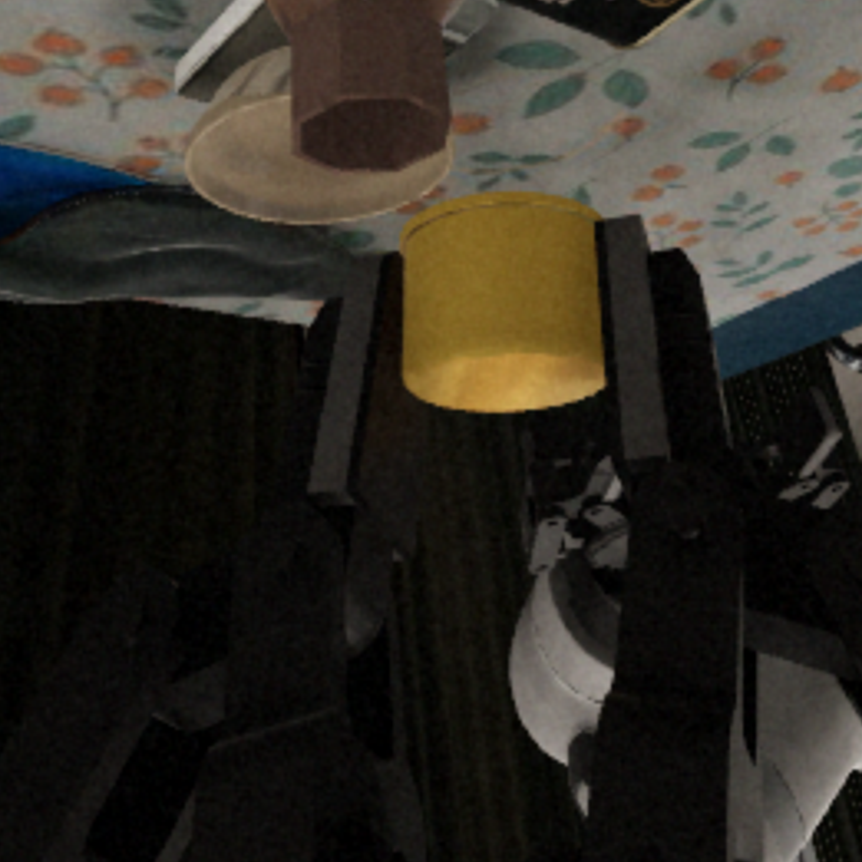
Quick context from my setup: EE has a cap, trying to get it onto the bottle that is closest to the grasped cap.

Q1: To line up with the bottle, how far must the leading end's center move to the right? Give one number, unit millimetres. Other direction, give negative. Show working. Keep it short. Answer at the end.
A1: Leading end at [504, 238], bottle at [371, 136]
Gap along the axis ≈ 18.3 mm
Pushed straight on, it lands at [489, 136]
Its miss has a component of 117.2 px to the right
Scale that way ≈ 6.12 px/mm
Offset = 117.2 / 6.12 = 19.2 mm
So: -19.2
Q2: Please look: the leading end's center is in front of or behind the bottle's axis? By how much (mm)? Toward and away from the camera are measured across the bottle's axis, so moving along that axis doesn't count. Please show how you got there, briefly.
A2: Leading end at [504, 238], bottle at [371, 136]
Gap along the axis ≈ 18.3 mm
Pushed straight on, it lands at [489, 136]
Its miss has a component of 13.0 px away from the viewer
Scale that way ≈ 3.08 px/mm
Offset = 13.0 / 3.08 = 4.2 mm
So: Behind, 4.2 mm
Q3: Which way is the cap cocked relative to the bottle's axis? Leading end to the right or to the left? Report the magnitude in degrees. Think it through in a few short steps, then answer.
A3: Leading end at [504, 238]
20 mm back along its center line: [509, 368]
If it were straight, that would be at [522, 367]
The difference has a component of 13.6 px to the left
At about 6.97 px/mm, that's 13.6 / 6.97 = 2.0 mm
Its rear end leans asin(2.0 / 20) = 6° that way, so its leading end points to the right
So: Right, 6 deg
